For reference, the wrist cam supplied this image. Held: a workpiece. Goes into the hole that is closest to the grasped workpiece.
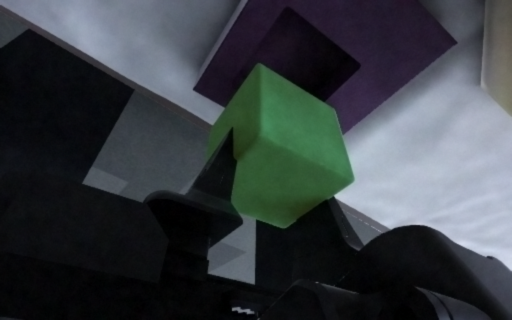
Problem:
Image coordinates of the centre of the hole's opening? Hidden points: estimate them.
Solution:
(293, 76)
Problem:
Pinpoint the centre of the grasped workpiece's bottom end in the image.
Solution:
(270, 118)
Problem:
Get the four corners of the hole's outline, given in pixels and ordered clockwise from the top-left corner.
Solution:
(286, 4), (362, 65), (298, 126), (228, 85)
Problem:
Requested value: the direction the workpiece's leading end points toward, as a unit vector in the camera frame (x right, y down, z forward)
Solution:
[0.01, -0.74, 0.67]
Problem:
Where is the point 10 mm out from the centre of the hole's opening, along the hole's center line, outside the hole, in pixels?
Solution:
(294, 84)
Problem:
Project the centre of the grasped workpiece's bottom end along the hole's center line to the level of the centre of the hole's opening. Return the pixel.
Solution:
(270, 103)
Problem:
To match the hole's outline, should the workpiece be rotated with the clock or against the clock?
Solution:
with
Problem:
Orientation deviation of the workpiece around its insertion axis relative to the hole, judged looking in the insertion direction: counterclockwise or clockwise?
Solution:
counterclockwise
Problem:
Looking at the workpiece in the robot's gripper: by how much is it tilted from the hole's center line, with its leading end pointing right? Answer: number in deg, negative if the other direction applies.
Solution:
0
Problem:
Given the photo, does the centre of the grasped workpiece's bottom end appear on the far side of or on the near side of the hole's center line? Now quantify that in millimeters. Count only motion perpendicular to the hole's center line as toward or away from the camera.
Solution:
19.7 mm to the far side
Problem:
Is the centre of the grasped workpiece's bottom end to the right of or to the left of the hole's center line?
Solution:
Left
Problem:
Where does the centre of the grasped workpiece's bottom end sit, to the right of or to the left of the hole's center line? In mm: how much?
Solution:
17.1 mm left
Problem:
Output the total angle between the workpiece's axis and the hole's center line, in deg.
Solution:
1
